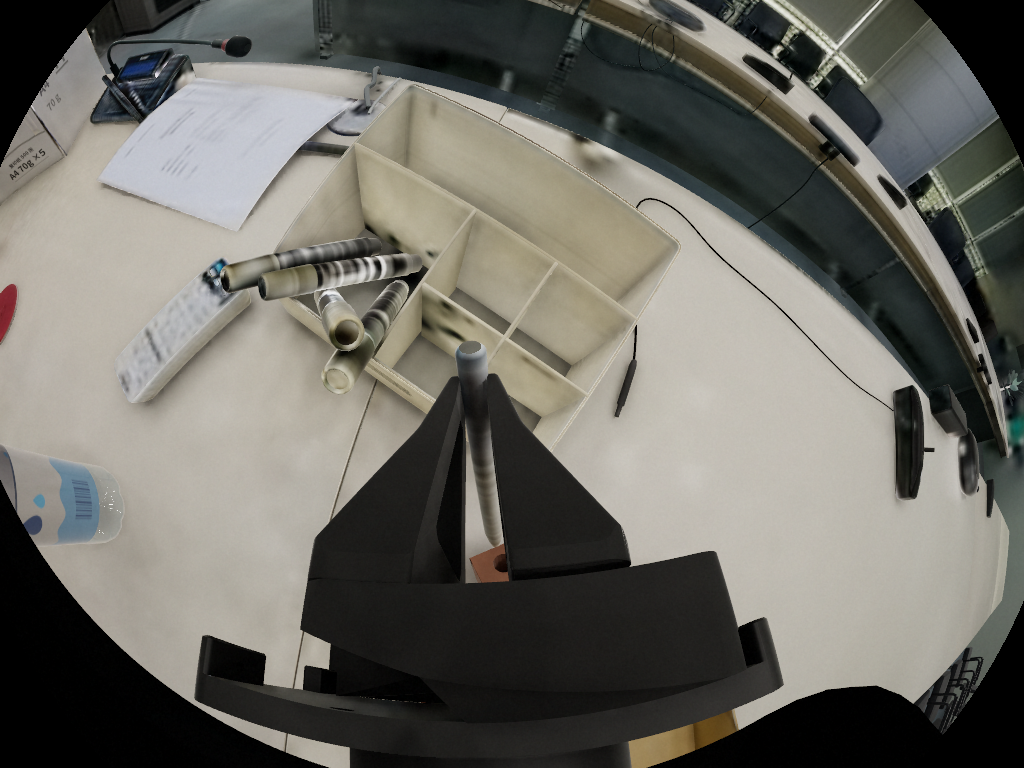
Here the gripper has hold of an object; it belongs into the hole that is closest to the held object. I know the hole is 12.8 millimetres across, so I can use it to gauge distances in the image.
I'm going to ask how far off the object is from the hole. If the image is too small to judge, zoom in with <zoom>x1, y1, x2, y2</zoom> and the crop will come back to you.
<zoom>450, 500, 550, 600</zoom>
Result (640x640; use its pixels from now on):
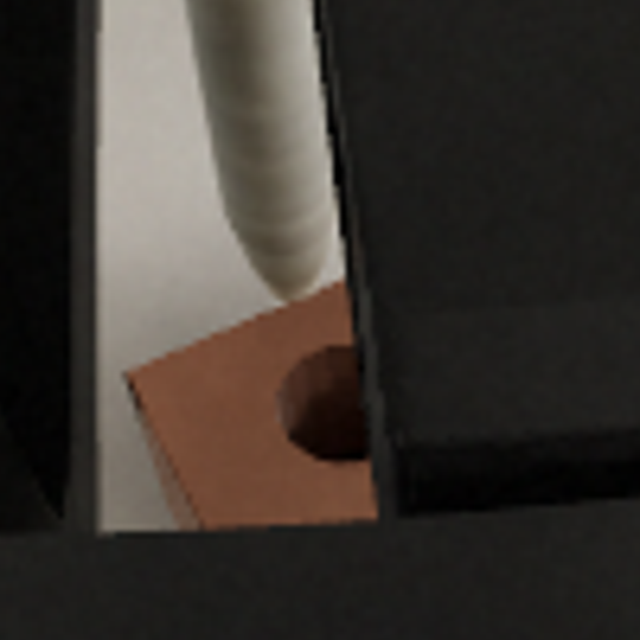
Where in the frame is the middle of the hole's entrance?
(343, 403)
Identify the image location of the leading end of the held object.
(291, 276)
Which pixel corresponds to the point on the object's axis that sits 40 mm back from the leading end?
(260, 54)
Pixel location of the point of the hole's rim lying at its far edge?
(334, 344)
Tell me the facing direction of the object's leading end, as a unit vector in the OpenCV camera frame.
[0.02, 0.75, 0.66]
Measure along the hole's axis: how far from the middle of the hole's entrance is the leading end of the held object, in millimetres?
28 mm
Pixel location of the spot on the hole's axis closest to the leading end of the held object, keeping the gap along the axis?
(328, 290)
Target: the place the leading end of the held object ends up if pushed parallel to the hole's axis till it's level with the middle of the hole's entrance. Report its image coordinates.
(309, 391)
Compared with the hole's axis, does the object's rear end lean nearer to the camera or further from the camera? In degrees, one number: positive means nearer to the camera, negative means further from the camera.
0
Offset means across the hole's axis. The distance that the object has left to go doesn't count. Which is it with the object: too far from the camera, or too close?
Too far from the camera, 2 mm.
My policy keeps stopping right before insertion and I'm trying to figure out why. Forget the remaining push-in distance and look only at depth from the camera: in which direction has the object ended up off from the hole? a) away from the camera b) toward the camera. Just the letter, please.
a
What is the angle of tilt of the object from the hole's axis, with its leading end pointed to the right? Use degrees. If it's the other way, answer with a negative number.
0
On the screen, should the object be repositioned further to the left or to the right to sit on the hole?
It should be repositioned further to the right.
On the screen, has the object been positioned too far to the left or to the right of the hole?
It has been positioned too far to the left.
